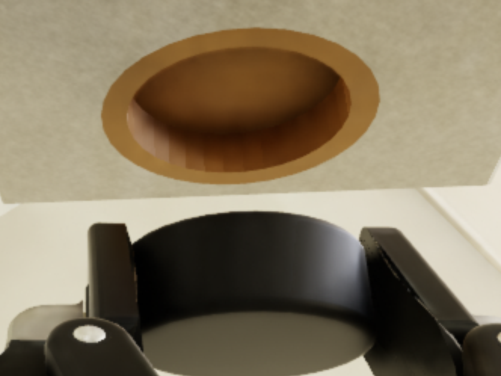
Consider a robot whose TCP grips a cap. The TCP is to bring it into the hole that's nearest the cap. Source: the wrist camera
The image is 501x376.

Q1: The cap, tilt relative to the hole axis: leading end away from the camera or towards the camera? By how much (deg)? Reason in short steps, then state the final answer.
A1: Leading end at (239, 257)
10 mm back along its center line: (243, 310)
If it were straight, that would be at (243, 309)
The difference has a component of 1.4 px away from the camera
At about 2.24 px/mm, that's 1.4 / 2.24 = 0.6 mm
Its rear end leans asin(0.6 / 10) = 3° that way, so its leading end points towards the camera
=> Towards, 3 degrees
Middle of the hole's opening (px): (236, 115)
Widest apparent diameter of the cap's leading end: 242 px
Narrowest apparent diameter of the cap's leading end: 90 px
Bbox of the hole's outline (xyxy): [127, 47, 351, 172]
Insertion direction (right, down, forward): [0.05, -0.84, 0.54]
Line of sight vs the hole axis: 55 degrees
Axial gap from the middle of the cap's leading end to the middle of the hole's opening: 31.4 mm
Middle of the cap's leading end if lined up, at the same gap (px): (249, 257)
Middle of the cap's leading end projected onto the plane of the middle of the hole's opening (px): (227, 115)
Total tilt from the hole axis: 4 degrees
